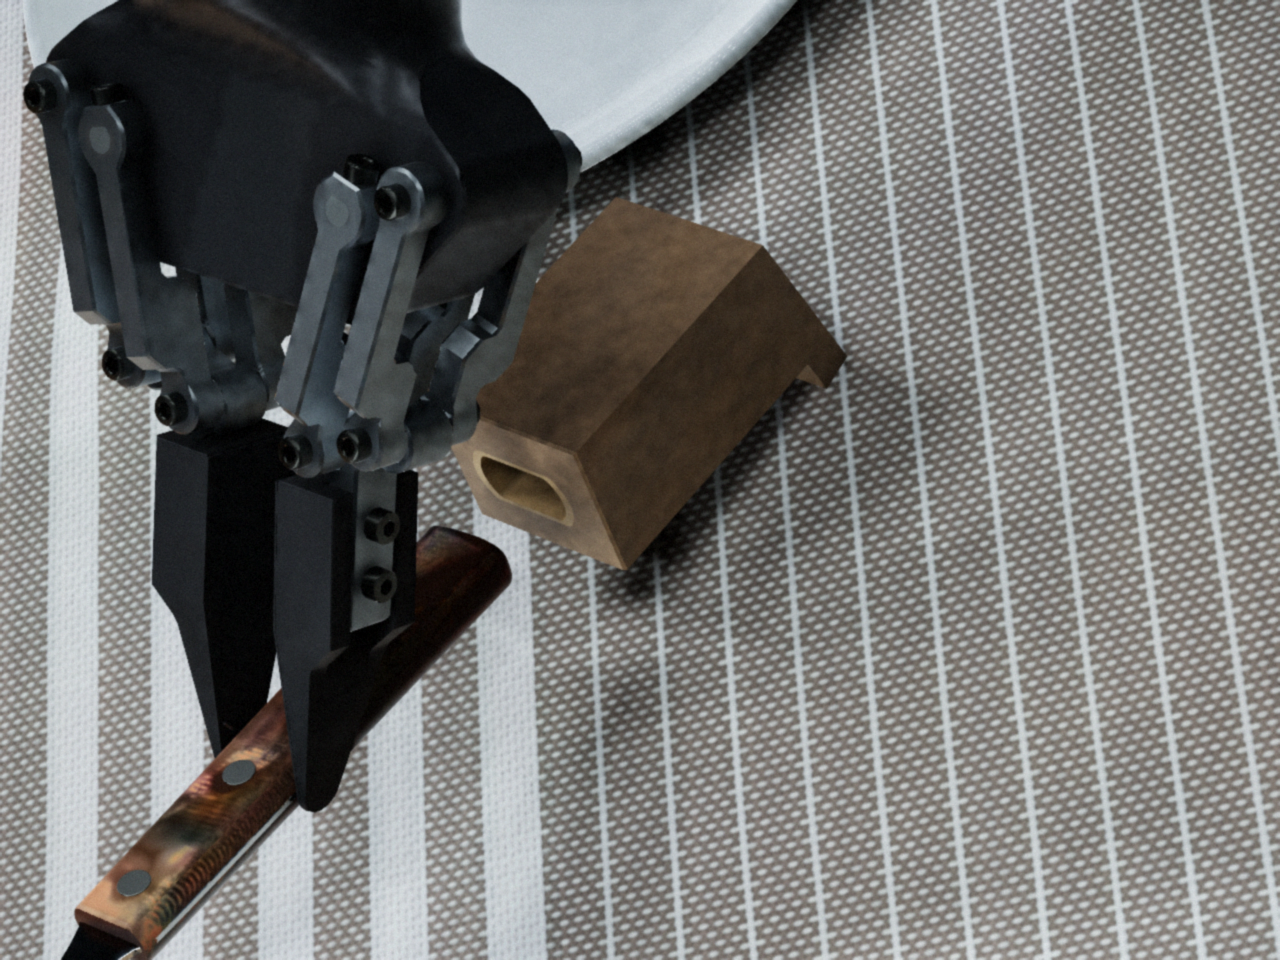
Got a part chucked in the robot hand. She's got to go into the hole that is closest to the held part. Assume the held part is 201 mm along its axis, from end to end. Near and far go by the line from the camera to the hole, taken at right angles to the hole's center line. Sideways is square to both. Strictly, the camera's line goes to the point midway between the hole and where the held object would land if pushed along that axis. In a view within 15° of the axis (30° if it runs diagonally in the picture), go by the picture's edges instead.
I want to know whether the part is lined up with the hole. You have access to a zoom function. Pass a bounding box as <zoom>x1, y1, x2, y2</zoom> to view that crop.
<zoom>290, 370, 610, 690</zoom>
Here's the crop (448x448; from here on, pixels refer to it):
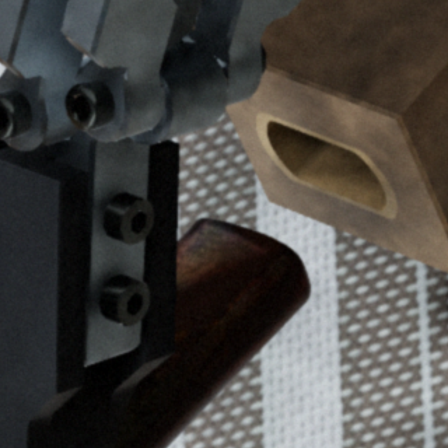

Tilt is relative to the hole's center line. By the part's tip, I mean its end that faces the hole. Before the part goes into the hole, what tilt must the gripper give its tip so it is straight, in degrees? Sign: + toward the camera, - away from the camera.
+6°

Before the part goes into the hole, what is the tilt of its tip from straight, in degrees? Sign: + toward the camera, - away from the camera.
-6°

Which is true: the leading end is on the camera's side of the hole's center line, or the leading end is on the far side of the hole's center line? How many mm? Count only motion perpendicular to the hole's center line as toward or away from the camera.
10.5 mm to the far side

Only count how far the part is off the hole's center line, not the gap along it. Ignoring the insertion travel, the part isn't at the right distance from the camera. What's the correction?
Bring it closer to the camera.

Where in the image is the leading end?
(263, 248)

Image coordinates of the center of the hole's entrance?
(326, 165)

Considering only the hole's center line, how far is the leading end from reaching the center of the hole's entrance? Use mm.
9.3 mm

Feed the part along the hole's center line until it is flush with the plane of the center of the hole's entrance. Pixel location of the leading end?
(309, 197)

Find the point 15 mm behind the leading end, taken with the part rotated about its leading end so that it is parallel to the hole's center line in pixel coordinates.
(188, 332)

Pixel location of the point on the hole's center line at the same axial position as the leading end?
(279, 217)
